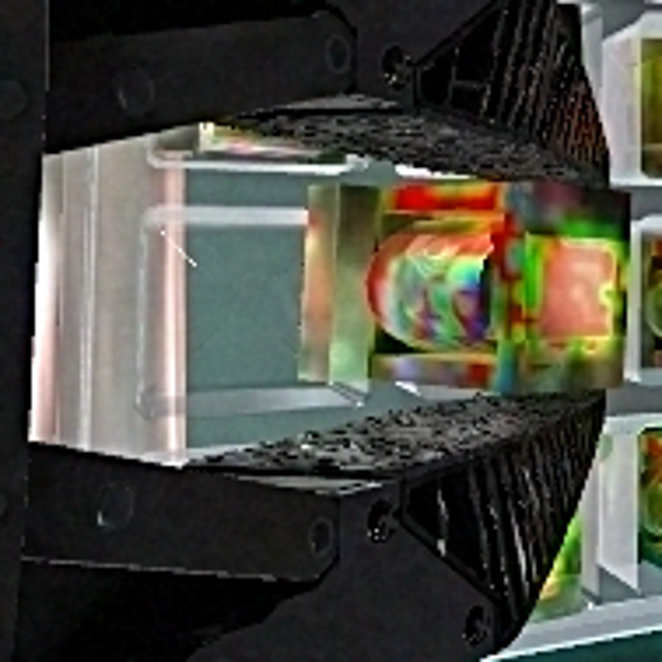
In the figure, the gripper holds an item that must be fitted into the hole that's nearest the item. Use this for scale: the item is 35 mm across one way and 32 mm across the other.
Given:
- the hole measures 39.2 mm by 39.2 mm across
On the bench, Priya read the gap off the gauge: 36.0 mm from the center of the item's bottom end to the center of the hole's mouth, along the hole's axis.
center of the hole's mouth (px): (260, 310)
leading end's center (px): (384, 282)
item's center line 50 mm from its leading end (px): (571, 287)
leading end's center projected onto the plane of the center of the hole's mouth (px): (351, 281)
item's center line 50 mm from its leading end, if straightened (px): (448, 284)
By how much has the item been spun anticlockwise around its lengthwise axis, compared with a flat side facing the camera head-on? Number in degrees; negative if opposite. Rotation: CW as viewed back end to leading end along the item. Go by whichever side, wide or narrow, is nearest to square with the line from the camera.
0.3
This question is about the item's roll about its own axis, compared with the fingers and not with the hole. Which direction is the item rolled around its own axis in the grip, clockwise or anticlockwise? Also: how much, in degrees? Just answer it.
clockwise, 1.1°
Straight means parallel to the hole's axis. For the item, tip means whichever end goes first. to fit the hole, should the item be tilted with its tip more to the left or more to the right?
right
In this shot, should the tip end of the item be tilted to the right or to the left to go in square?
It should be tilted to the right.
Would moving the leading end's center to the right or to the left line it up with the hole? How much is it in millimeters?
left, 16.1 mm
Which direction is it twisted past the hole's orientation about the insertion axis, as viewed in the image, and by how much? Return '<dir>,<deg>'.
clockwise,2.0
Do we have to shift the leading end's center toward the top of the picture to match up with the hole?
no
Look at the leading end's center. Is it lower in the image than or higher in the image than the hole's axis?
higher
